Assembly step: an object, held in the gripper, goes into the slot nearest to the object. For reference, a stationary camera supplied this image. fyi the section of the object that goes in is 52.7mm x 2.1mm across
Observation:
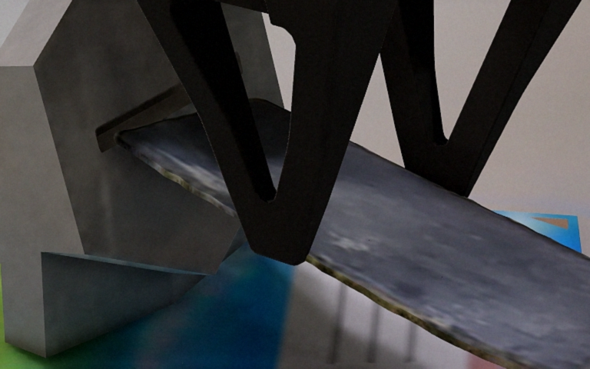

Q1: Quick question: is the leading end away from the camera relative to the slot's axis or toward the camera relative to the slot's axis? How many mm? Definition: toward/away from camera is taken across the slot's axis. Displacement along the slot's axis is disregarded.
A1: Toward, 0.4 mm
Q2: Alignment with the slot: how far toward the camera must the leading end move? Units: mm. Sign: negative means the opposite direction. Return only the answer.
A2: -0.4
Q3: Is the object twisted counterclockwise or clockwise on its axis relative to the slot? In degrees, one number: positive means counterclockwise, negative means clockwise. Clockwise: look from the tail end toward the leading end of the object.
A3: -9
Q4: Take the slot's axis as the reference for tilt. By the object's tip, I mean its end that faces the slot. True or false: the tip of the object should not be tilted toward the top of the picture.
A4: True
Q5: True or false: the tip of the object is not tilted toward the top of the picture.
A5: False
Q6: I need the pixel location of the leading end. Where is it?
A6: [183, 116]
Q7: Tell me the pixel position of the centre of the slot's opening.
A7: [171, 100]
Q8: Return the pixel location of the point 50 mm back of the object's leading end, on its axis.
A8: [330, 193]
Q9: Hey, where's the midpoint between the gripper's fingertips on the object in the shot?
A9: [360, 229]
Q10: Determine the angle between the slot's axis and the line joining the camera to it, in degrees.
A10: 48 degrees
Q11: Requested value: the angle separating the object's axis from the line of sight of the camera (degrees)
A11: 52 degrees
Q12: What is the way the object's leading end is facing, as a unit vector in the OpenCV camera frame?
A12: [-0.72, -0.38, 0.57]
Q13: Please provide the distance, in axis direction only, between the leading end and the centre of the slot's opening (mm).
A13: 4.4 mm
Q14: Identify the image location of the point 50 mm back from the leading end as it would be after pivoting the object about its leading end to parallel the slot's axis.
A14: [341, 116]
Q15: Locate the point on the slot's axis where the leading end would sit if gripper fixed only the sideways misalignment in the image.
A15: [184, 100]
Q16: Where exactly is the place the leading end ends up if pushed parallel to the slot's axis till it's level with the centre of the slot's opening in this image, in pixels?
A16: [170, 116]
